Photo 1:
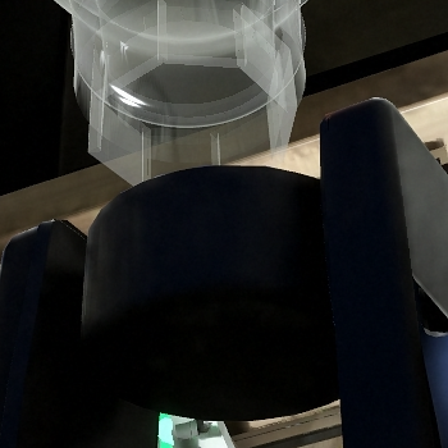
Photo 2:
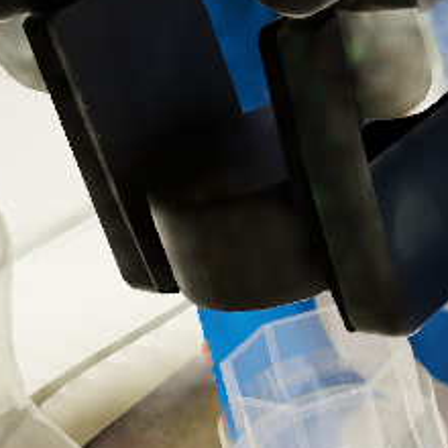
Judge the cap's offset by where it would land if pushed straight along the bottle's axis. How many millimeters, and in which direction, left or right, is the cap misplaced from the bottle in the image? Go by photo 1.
3.9 mm, right

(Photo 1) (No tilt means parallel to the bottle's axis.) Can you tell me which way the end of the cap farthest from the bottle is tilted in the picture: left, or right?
Left

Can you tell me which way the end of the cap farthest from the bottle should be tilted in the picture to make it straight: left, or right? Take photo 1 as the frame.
Right

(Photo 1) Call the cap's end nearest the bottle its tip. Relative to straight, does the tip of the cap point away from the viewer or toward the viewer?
toward

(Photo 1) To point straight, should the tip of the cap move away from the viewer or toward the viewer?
away

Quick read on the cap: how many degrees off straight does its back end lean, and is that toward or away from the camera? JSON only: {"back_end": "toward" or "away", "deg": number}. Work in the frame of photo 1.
{"back_end": "away", "deg": 6}
